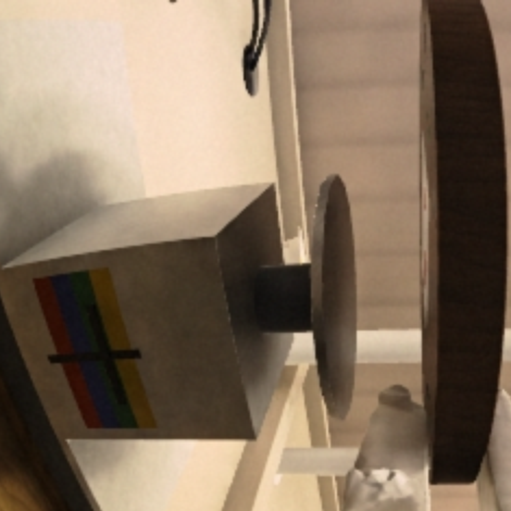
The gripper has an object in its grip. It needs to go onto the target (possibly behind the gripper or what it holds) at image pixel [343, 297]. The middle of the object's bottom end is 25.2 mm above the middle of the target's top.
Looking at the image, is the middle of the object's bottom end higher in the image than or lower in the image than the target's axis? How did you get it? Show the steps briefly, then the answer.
Leading end at (424, 236), target at (343, 297)
Gap along the axis ≈ 25.2 mm
Pushed straight on, it lands at (334, 238)
Its miss has a component of 59.2 px toward the top of the picture
Scale that way ≈ 3.33 px/mm
Offset = 59.2 / 3.33 = 17.8 mm
Final answer: Higher
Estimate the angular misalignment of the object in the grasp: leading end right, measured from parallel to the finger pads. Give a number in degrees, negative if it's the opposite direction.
-89
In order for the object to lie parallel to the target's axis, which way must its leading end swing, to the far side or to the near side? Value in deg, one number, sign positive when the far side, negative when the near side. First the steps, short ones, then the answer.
If it were straight, the object would be seen about 91° from end-on
It's seen about 92° from end-on
Its back end leans 92 - 91 = 1° to the far side, so its leading end points to the near side
Final answer: 1
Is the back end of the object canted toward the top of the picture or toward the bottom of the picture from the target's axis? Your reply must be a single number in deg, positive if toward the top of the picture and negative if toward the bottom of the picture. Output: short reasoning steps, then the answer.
Leading end at (424, 236)
10 mm back along its center line: (460, 236)
If it were straight, that would be at (460, 236)
The difference has a component of 0.1 px toward the bottom of the picture
At about 3.51 px/mm, that's 0.1 / 3.51 = 0.0 mm
Its back end leans asin(0.0 / 10) = 0° that way
Final answer: 0
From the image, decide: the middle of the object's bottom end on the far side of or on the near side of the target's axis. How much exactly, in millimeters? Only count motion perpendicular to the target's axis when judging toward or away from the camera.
Can't tell exactly from this view: probably between 31.0 mm to the near side and 11.0 mm to the near side. A closer look or another angle would help.
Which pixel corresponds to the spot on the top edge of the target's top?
(340, 175)
